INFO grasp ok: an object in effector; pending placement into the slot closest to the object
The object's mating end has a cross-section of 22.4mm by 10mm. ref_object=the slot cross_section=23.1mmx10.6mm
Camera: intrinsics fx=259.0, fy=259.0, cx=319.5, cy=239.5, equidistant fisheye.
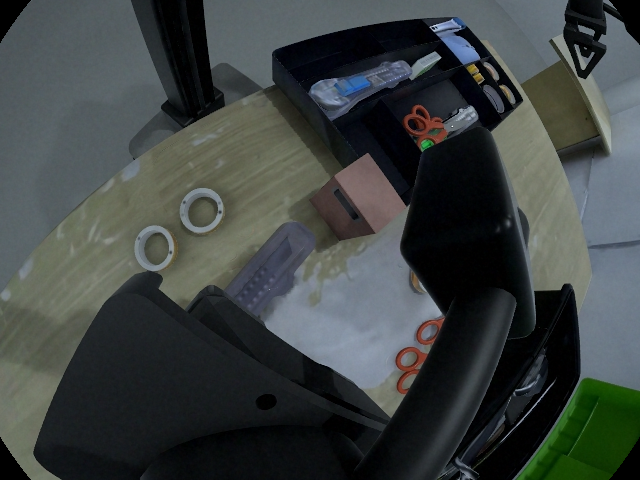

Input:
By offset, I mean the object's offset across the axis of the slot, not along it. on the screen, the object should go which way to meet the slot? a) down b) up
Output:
a
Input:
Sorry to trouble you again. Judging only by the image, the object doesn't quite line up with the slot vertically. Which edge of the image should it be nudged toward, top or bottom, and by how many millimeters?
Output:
Bottom, 3.9 mm
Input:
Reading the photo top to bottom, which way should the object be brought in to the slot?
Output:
Toward the bottom
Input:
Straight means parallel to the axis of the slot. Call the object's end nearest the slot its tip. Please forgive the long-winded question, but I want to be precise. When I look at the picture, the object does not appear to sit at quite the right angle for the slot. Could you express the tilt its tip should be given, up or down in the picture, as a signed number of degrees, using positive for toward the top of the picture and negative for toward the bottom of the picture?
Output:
-11°
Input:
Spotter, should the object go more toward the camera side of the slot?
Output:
No
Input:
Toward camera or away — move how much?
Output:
6.8 mm away from the camera.
